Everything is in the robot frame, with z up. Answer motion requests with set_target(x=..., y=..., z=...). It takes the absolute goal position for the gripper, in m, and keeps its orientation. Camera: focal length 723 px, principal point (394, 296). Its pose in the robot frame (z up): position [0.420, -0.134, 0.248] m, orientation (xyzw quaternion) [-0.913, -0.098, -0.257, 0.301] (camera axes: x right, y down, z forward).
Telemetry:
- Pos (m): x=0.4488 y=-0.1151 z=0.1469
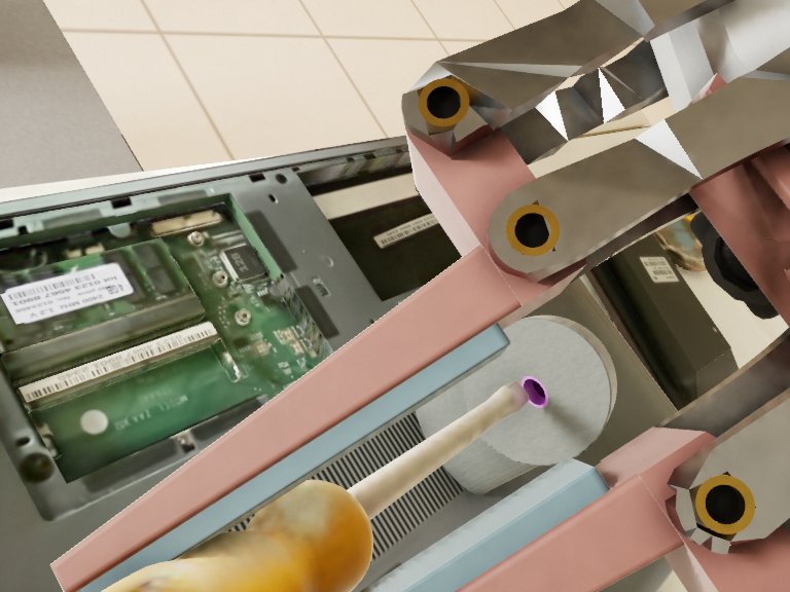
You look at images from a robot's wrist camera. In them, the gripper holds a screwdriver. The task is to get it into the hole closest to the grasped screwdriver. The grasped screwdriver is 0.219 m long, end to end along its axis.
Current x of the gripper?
0.4488
